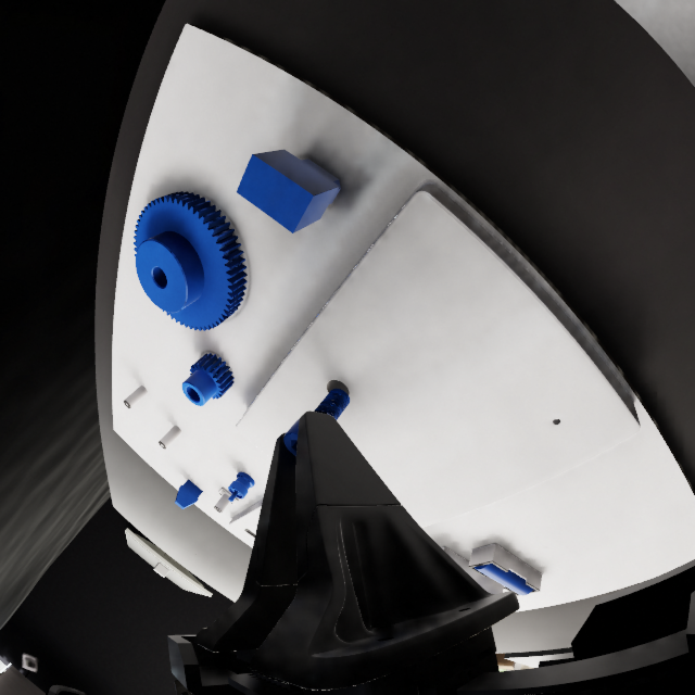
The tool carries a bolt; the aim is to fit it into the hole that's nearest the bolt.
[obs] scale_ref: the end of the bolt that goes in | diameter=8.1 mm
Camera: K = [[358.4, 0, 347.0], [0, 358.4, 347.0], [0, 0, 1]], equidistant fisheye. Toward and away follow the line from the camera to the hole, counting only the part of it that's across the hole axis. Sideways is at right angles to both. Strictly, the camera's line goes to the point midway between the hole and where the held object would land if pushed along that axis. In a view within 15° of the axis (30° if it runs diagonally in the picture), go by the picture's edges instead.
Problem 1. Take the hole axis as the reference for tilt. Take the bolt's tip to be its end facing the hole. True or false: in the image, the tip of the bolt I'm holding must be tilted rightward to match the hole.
False
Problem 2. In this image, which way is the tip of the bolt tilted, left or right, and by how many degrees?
Right, 4 degrees
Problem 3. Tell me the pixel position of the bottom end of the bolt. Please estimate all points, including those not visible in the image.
[340, 396]
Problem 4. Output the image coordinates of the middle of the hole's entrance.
[337, 390]
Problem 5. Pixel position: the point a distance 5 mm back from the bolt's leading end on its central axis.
[333, 405]
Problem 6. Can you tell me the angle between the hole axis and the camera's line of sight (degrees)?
47°
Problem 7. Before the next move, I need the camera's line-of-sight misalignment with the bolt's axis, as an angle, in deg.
48°
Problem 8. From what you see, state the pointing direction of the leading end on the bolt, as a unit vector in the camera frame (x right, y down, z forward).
[0.44, -0.49, 0.75]
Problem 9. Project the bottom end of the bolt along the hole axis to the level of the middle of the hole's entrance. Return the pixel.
[342, 393]
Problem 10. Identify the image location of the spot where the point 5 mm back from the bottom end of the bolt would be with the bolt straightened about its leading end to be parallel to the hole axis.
[334, 405]
